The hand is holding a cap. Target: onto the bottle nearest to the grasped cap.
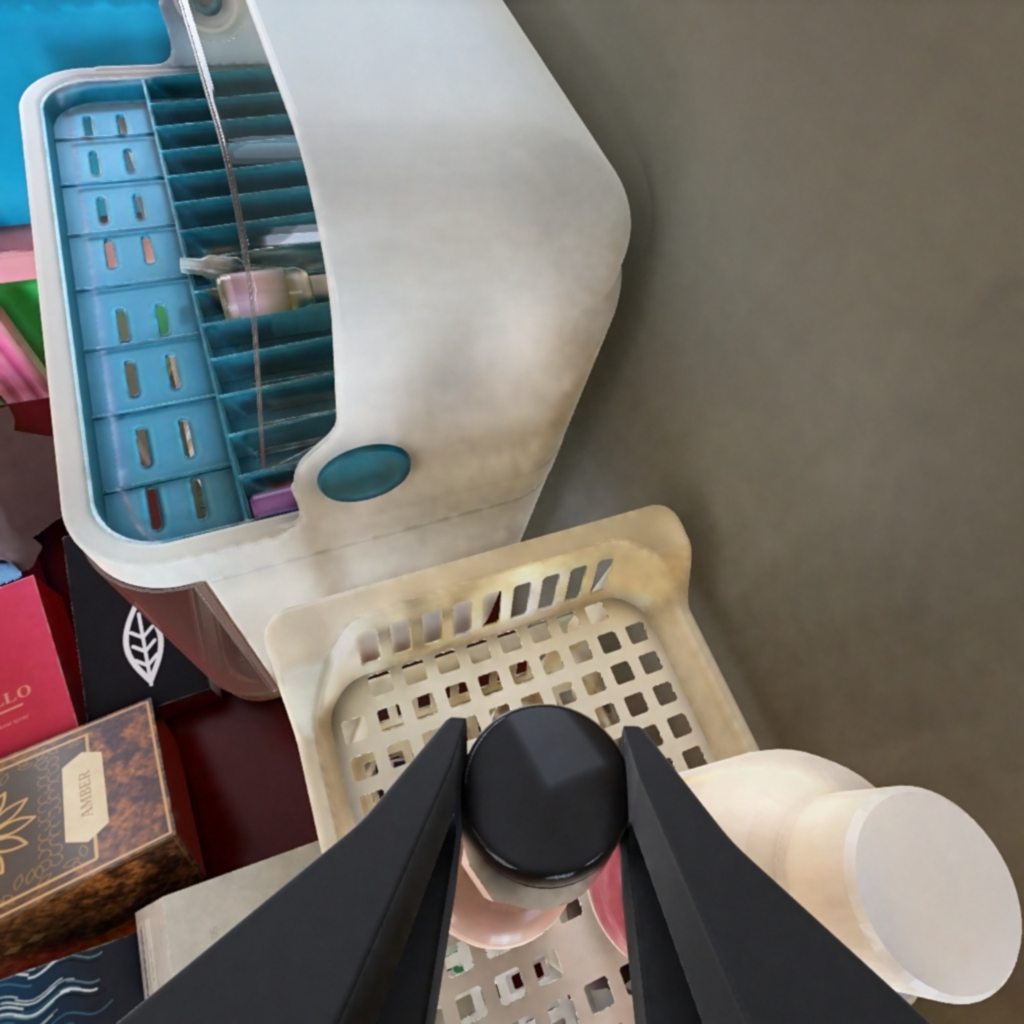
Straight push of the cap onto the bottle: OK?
Not yet. Tilt the cap's back end 10 deg right and 14 deg down in the image, pivoting on its leading end. Shift the cap 1.9 mm right and 4.0 mm down in the image. Then slide it straight on.

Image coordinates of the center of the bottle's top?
[519, 848]

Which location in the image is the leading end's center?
[536, 822]

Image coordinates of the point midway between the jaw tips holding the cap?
[543, 749]

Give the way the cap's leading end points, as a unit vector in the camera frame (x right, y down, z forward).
[0.01, 0.66, 0.75]

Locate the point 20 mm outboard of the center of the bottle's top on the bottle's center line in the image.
[537, 848]

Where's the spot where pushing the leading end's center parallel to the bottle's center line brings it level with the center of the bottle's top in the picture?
[510, 827]
